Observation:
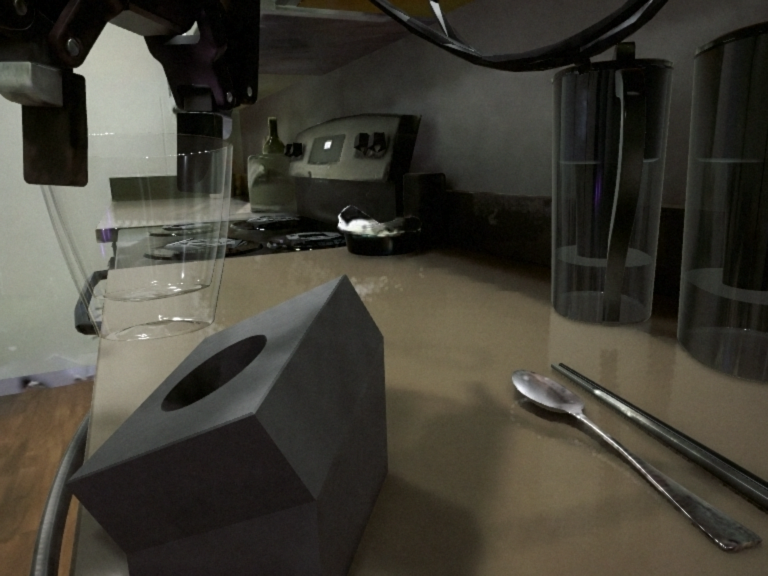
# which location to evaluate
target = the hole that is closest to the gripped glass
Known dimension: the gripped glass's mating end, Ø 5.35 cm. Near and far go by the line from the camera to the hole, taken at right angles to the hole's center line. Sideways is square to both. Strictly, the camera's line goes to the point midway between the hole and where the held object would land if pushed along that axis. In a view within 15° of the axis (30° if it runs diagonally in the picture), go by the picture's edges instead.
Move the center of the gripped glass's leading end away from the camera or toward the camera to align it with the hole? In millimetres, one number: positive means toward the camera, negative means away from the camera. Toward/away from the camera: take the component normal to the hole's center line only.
-3.1

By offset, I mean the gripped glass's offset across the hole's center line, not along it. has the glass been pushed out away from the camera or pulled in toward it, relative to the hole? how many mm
pulled in toward the camera, 3.1 mm

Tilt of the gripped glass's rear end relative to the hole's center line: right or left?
Right

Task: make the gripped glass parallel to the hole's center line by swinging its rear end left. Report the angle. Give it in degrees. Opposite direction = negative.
27

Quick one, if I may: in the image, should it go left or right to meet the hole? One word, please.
right

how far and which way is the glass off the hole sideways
9.1 mm left
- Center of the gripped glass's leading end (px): [158, 330]
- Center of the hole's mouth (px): [214, 370]
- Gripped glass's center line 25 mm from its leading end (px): [151, 272]
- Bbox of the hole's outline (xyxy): [161, 334, 266, 411]
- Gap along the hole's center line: 29.5 mm
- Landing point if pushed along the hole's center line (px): [198, 384]
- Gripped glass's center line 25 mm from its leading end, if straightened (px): [122, 281]
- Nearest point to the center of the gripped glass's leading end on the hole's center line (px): [176, 317]
